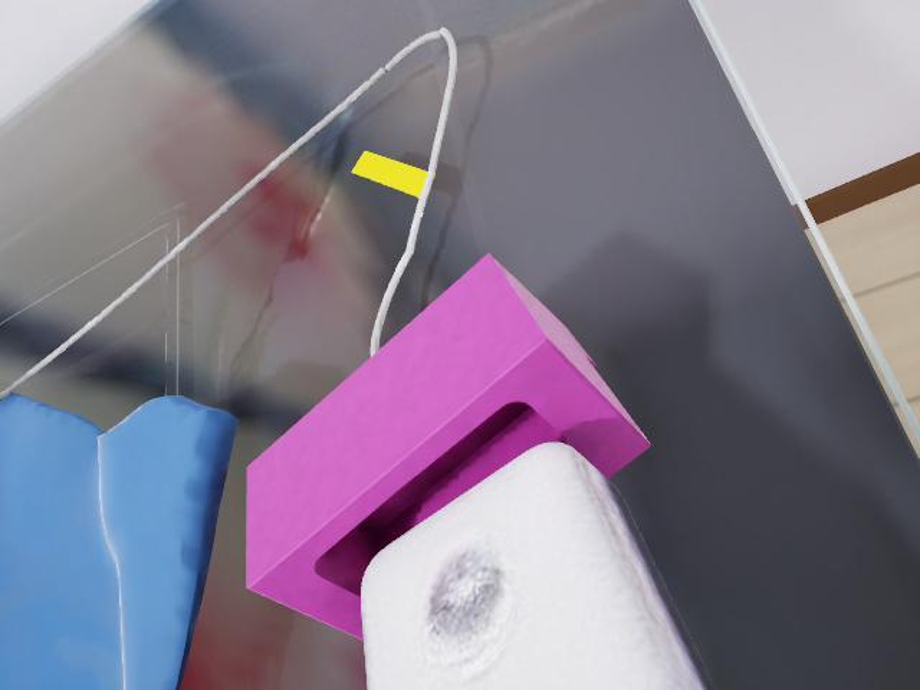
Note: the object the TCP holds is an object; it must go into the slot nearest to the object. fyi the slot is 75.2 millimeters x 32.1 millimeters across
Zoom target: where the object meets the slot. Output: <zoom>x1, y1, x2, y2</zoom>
<zoom>200, 190, 700, 690</zoom>
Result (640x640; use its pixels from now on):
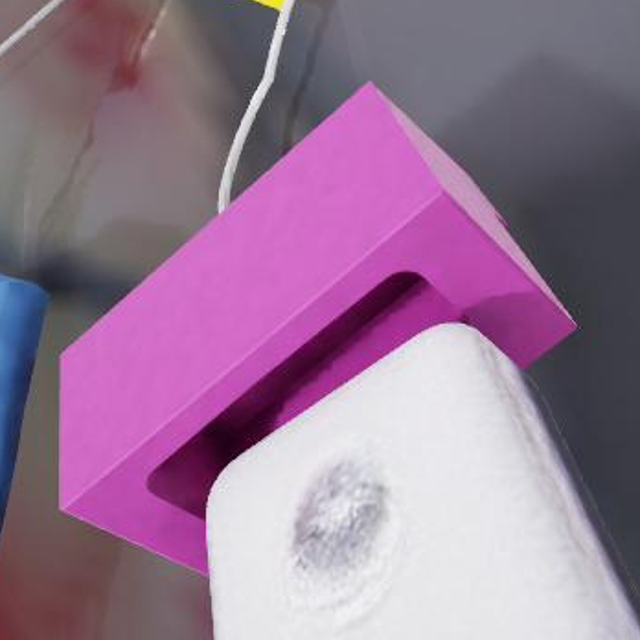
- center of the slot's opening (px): (313, 410)
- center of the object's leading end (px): (358, 415)
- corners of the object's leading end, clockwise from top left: (218, 463), (438, 313), (500, 366), (290, 501)
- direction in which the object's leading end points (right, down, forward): [-0.19, -0.60, 0.78]
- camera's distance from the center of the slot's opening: 18.9 cm
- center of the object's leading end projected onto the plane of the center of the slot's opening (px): (354, 403)
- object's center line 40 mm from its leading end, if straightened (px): (422, 583)
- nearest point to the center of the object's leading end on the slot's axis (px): (317, 422)

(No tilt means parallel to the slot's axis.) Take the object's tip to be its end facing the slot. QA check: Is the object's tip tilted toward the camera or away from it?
The tip is tilted 3.8° toward the camera.

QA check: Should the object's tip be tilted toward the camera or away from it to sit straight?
The tip should be tilted 3.8° away from the camera.

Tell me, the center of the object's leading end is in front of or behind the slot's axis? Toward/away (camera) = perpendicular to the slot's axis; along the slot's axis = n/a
behind

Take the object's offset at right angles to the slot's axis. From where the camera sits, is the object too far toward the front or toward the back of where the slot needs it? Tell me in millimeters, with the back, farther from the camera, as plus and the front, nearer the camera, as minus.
+2 mm

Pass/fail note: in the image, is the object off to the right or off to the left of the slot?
Off to the right

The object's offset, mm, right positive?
9 mm

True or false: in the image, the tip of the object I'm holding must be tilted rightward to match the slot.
False

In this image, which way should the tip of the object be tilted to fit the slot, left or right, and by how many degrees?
Left, 4.8 degrees

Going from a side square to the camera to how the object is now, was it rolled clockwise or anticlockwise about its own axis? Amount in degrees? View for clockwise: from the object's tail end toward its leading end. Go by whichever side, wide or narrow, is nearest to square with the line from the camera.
anticlockwise, 28.2°
